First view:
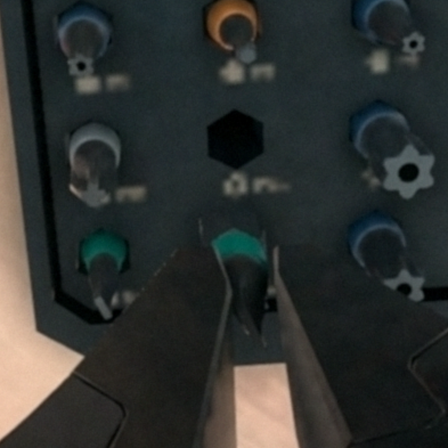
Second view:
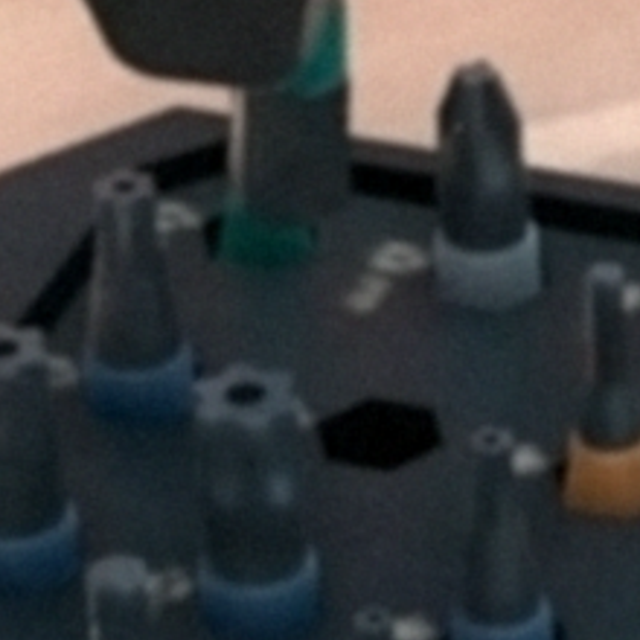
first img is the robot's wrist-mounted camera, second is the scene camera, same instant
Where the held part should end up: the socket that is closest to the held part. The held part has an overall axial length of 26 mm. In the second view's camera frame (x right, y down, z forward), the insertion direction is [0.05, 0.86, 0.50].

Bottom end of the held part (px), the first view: [227, 228]
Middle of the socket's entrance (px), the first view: [235, 139]
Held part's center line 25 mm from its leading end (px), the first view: [249, 324]
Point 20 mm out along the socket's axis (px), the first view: [256, 202]
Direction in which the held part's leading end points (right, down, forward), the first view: [0.00, -0.33, 0.95]
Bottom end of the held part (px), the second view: [291, 203]
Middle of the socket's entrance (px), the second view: [380, 434]
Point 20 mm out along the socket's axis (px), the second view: [361, 147]
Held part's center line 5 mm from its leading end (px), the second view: [292, 131]
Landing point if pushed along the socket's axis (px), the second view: [304, 393]
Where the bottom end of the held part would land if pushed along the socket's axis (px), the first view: [216, 184]
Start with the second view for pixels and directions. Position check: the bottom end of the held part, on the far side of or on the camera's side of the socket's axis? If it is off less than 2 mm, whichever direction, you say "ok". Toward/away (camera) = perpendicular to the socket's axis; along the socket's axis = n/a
Far side
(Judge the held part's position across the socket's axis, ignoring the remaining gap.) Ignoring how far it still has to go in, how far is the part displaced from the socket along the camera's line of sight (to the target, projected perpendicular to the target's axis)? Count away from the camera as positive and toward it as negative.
+4.8 mm
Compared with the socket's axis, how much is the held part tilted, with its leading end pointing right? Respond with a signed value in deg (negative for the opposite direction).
-4
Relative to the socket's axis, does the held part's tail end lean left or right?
Right
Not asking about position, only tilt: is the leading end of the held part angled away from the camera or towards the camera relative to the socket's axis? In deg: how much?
Away, 1 deg
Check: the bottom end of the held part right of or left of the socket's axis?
Left
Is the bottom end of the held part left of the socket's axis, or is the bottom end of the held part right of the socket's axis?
Left
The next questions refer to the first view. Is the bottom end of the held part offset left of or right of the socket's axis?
Left
